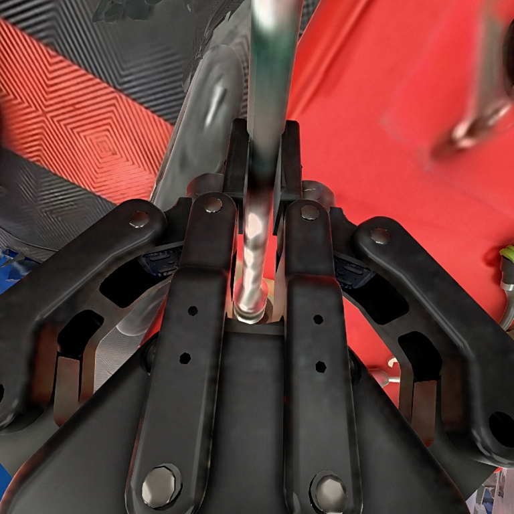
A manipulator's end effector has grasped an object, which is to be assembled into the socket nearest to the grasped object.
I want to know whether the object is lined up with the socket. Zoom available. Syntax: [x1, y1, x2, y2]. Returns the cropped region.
[180, 220, 320, 360]
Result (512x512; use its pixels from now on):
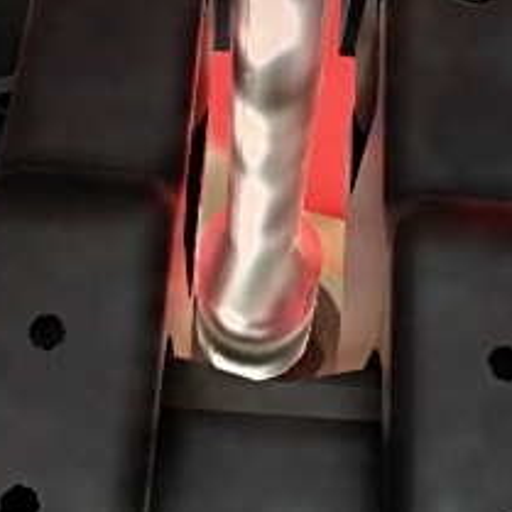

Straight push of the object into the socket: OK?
No. Tilt the object's tail end 6° left and 7° to the near side, pivoting on its leading end. Then slide it straight in.

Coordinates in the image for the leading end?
(253, 326)

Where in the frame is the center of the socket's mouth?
(261, 336)

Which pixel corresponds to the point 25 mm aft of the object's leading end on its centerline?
(259, 265)

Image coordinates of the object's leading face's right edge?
(308, 321)

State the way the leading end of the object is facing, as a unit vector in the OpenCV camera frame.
[-0.06, 0.61, 0.79]

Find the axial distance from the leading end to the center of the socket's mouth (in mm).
4.2 mm

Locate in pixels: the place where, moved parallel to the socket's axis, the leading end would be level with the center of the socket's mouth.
(254, 333)
